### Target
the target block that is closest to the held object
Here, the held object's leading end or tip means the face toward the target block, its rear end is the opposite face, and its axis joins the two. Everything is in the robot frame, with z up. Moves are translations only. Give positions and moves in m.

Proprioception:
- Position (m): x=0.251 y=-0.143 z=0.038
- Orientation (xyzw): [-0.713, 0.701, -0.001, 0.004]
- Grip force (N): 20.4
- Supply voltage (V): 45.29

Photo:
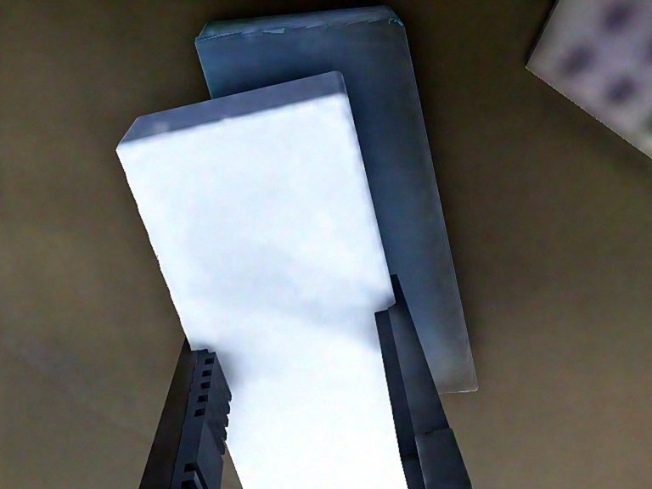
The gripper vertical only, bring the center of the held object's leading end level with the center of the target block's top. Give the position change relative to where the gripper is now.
x=0.000 y=0.000 z=-0.013

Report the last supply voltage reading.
45.29 V
